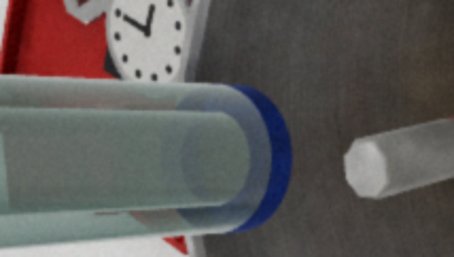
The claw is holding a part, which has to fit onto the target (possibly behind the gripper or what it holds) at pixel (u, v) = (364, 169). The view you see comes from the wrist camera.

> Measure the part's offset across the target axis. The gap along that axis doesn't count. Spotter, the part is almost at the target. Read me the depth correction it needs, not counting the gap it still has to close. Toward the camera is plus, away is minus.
+4.8 mm
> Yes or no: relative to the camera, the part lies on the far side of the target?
Yes
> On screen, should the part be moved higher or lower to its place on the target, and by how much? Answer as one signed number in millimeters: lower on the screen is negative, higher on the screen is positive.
-8.2 mm
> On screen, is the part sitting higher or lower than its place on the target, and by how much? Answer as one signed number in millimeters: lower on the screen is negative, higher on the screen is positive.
+8.2 mm
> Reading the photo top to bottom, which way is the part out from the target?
Toward the top
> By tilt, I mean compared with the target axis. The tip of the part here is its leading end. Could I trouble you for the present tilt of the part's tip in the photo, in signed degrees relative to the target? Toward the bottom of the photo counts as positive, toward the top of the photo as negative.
+8°
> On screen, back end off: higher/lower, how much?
Higher, 8°
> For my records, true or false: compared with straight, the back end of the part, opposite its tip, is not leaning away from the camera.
True
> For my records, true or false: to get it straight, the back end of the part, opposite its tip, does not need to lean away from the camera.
False
